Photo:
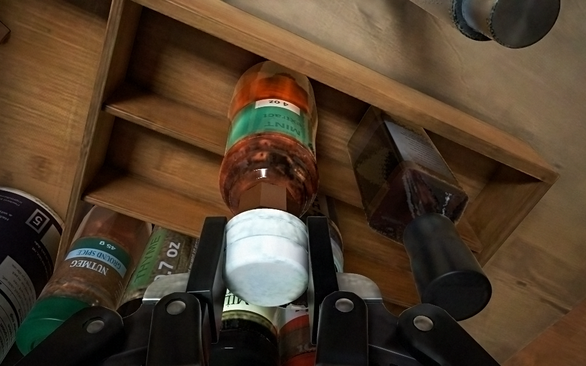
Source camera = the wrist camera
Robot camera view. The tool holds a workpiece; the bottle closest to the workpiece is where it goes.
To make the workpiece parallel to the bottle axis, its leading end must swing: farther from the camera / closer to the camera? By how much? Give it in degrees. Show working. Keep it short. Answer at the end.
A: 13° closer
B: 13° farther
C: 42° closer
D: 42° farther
If it were straight, the workpiece would be seen about 37° from end-on
It's seen about 50° from end-on
Its back end leans 50 - 37 = 13° farther from the camera, so its leading end points closer to the camera
Answer: B
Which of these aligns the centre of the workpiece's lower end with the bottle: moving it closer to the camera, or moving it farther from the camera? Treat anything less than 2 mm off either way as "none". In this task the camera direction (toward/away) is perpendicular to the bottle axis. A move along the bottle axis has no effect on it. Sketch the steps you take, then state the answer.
Leading end at (266,236), bottle at (266,233)
Gap along the axis ≈ 6.9 mm
Pushed straight on, it lands at (267,224)
Its miss has a component of 9.1 px closer to the camera
Scale that way ≈ 2.25 px/mm
Offset = 9.1 / 2.25 = 4.0 mm
Answer: farther
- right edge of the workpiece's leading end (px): (310,237)
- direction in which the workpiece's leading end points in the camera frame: [-0.02, -0.69, 0.73]
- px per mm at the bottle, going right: 2.8
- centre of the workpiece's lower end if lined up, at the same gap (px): (265,245)
